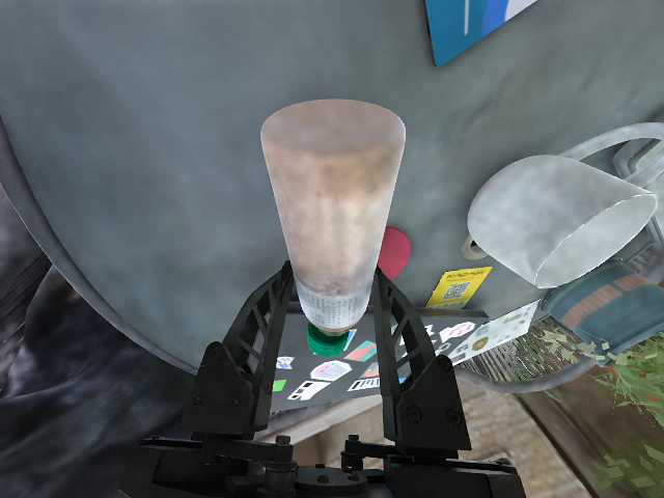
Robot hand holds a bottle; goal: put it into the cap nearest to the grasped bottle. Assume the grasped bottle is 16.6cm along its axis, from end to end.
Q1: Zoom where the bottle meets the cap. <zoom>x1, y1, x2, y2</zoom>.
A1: <zoom>220, 160, 460, 400</zoom>
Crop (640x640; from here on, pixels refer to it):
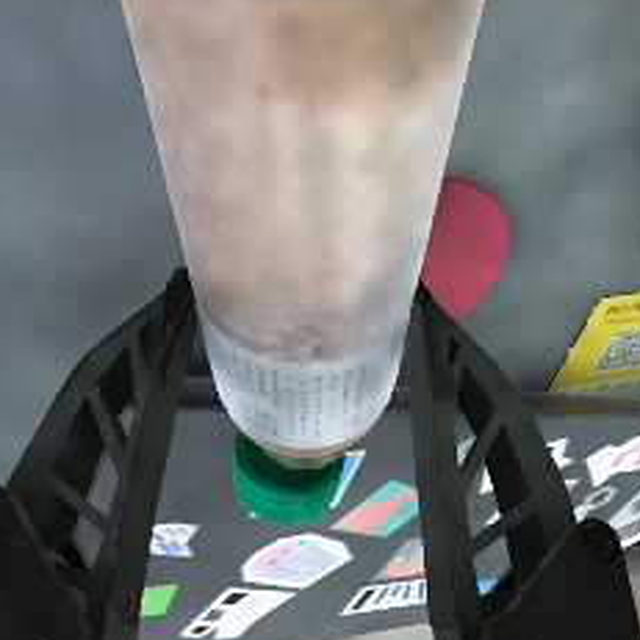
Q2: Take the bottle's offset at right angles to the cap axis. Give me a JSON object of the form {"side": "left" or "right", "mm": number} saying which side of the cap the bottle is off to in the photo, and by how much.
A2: {"side": "right", "mm": 3.7}
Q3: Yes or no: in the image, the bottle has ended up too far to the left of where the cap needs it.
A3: No
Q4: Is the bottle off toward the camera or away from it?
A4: toward
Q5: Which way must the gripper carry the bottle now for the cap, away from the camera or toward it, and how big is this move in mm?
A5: Away from the camera, 4.1 mm.
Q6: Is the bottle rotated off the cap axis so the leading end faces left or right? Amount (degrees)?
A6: right, 4°
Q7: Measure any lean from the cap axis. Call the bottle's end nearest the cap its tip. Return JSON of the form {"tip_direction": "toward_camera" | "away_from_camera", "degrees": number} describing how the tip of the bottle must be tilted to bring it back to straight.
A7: {"tip_direction": "toward_camera", "degrees": 20}
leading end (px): x=304, y=418
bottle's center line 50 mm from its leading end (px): x=304, y=342
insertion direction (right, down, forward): [-0.10, 0.86, 0.50]
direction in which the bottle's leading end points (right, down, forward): [0.01, 0.65, 0.76]
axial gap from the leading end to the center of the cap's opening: 19.6 mm
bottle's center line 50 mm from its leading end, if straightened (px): x=322, y=300
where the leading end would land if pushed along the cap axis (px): x=299, y=457
